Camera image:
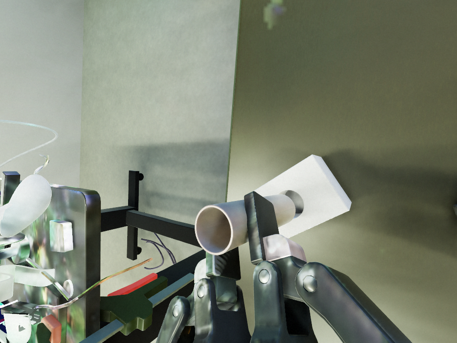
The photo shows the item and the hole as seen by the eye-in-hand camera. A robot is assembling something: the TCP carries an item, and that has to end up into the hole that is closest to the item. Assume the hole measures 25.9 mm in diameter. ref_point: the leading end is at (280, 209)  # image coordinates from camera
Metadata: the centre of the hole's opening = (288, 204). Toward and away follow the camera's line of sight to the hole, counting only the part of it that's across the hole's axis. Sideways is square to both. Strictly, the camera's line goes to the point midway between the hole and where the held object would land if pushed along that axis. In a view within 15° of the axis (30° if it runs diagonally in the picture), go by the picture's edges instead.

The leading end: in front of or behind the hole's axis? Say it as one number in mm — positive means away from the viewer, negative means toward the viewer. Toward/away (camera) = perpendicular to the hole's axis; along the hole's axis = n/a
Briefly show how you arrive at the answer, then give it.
Leading end at (280, 209), hole at (288, 204)
Gap along the axis ≈ 18.5 mm
Pushed straight in, it lands at (287, 205)
Its miss has a component of 2.0 px away from the viewer
Scale that way ≈ 1.07 px/mm
Offset = 2.0 / 1.07 = 1.9 mm
=> +1.9
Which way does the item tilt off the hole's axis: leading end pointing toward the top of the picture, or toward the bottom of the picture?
down
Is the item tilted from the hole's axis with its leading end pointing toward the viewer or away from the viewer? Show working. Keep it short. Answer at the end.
If it were straight, the item would be seen about 20° from end-on
It's seen about 23° from end-on
Its tail end leans 23 - 20 = 3° away from the viewer, so its leading end points toward the viewer
=> toward
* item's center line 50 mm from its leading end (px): (251, 218)
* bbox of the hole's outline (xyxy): [275, 189, 303, 219]
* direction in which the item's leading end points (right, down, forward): [0.58, 0.03, 0.82]
